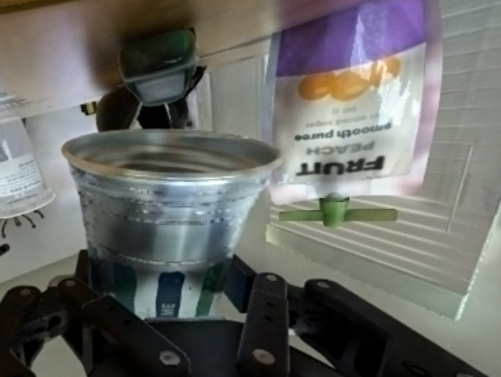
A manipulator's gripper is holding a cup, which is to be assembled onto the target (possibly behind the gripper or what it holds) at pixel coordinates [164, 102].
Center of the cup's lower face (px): x=165, y=143
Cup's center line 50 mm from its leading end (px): x=157, y=235
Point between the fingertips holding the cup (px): x=149, y=256
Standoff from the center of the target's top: 17.3 mm
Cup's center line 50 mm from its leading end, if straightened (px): x=178, y=236
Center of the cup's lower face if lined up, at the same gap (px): x=169, y=143

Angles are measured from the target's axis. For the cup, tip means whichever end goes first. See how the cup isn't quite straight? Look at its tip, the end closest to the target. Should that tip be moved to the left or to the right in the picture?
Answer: Left

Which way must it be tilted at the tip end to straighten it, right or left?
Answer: left

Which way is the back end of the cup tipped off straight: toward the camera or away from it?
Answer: The back end is tipped away from the camera.

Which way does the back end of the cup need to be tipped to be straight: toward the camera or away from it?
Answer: The back end needs to be tipped toward the camera.
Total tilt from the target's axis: 13°
